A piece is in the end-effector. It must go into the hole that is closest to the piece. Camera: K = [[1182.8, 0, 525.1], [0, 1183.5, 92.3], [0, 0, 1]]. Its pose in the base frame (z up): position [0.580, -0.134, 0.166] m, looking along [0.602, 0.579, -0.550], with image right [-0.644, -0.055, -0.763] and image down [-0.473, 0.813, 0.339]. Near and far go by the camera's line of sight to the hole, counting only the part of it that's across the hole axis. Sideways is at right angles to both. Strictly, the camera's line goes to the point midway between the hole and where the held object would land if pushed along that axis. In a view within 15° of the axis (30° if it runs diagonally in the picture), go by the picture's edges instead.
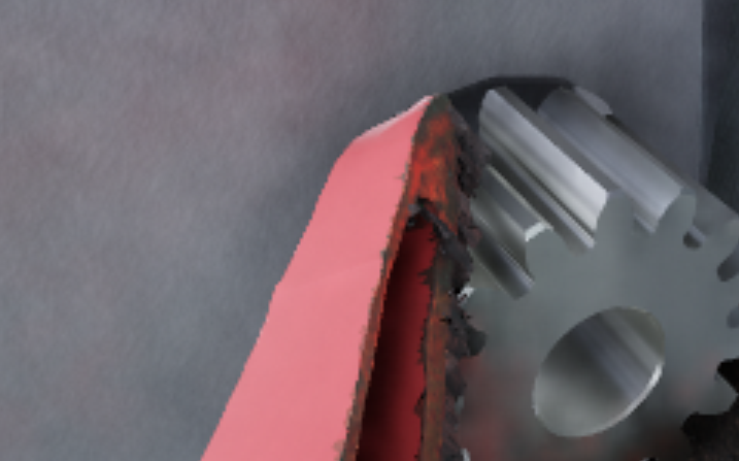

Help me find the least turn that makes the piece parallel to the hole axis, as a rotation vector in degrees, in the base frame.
[-2, 0, -9]
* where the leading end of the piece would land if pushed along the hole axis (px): (476, 226)

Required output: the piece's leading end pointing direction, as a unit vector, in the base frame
[0.96, 0.16, -0.22]
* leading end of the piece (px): (491, 247)

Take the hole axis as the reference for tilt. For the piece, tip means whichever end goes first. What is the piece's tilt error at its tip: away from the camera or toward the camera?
The tip is off by 8.1° away from the camera.

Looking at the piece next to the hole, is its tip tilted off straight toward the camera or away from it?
Its tip is tilted off away from the camera.
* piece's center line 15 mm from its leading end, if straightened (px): (552, 333)
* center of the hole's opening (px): (475, 226)

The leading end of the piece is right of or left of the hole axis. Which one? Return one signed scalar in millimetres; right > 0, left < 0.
0.1
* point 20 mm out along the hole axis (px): (556, 338)
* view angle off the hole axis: 48.8 degrees
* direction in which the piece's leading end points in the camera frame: [-0.46, -0.40, 0.79]
